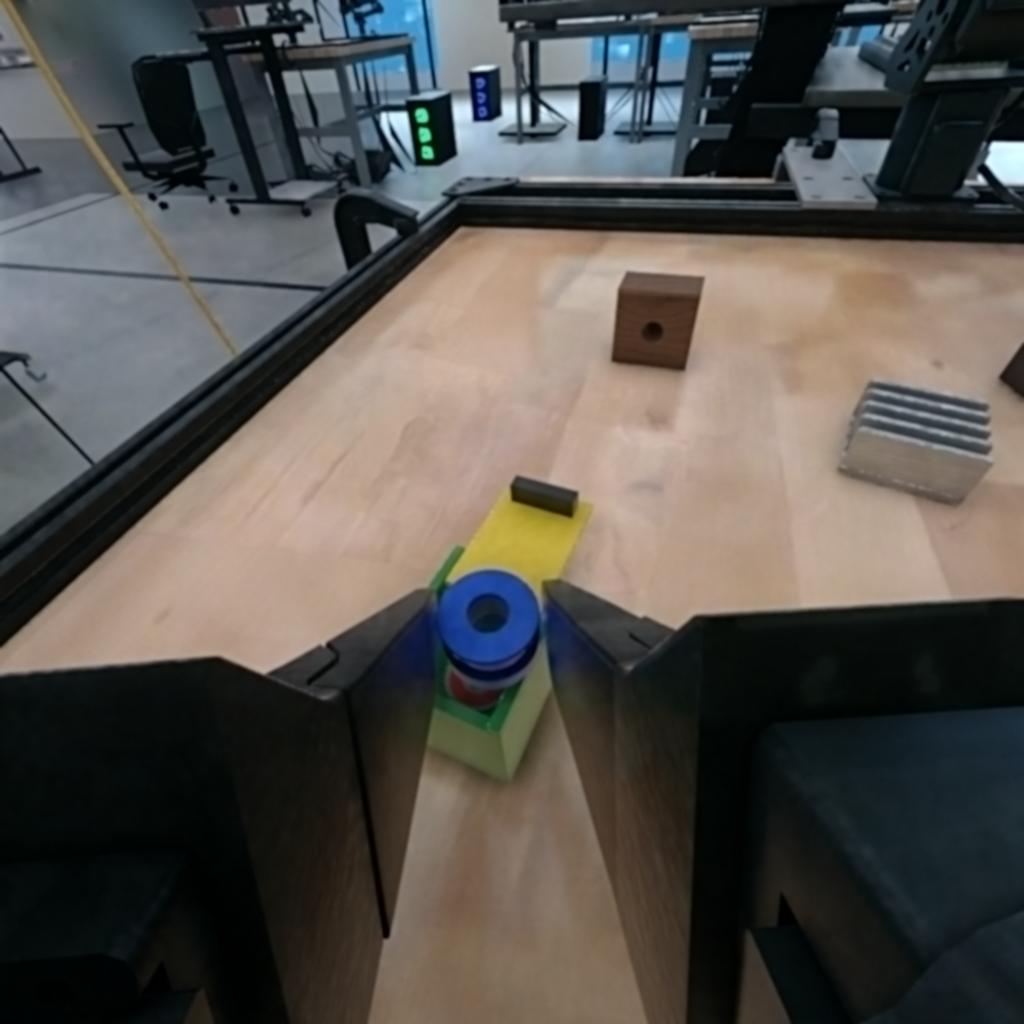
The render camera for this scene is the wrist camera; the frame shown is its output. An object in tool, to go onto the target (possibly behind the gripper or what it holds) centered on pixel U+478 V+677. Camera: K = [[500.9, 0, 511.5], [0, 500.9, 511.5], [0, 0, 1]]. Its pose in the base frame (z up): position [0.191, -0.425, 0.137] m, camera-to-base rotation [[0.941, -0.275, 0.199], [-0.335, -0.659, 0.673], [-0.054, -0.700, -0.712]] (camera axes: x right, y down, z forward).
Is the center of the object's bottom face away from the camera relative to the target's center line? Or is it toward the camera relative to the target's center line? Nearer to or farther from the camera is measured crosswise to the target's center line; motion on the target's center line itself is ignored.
Toward
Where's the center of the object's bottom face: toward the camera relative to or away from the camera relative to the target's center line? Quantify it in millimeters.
Toward, 9.0 mm
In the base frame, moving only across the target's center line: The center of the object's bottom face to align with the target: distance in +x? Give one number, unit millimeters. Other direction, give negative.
-3.5
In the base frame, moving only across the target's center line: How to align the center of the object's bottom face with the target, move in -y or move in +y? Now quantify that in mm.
+y, 9.6 mm
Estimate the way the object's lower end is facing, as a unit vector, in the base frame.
[0.02, 0.11, -0.99]
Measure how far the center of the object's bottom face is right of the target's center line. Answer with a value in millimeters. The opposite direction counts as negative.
4.7
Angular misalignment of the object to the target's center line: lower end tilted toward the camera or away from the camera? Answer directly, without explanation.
Away
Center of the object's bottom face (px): (492, 642)
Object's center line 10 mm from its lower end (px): (489, 621)
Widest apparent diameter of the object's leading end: 94 px
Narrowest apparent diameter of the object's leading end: 88 px
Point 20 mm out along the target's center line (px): (470, 638)
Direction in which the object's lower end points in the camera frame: [0.04, 0.62, 0.79]
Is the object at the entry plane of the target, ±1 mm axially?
No
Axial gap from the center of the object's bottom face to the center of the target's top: 31.3 mm
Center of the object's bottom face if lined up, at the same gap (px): (464, 612)
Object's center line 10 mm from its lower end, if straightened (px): (488, 616)
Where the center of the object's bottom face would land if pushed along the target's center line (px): (502, 705)
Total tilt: 7°
